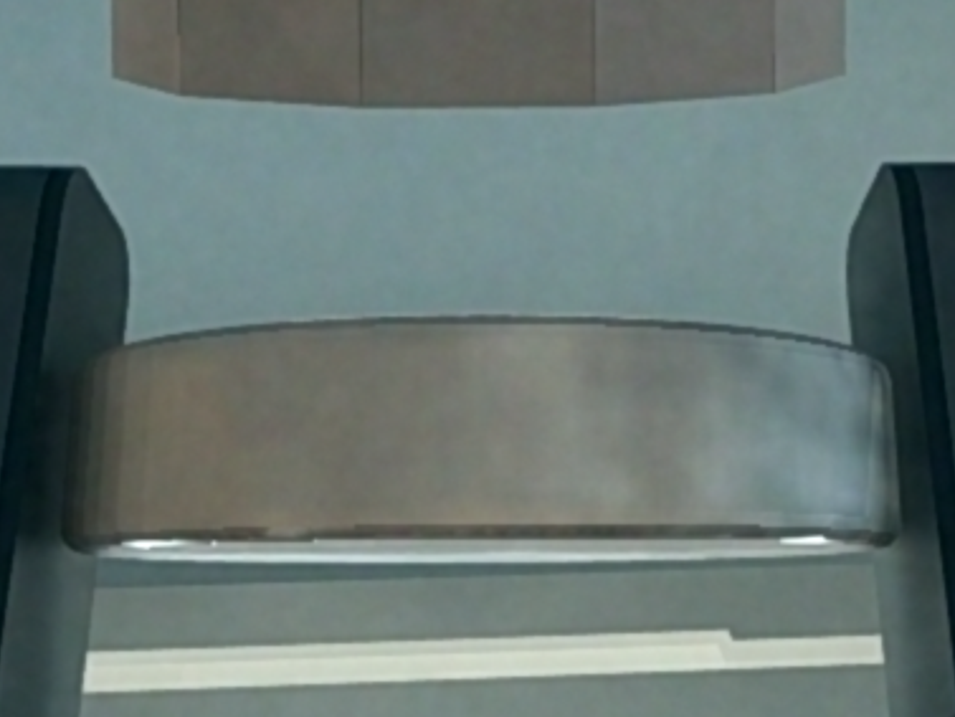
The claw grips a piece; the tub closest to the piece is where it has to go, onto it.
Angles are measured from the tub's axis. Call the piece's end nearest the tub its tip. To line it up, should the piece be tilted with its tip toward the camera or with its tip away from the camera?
Tilt it 22.4° with its tip toward the camera.
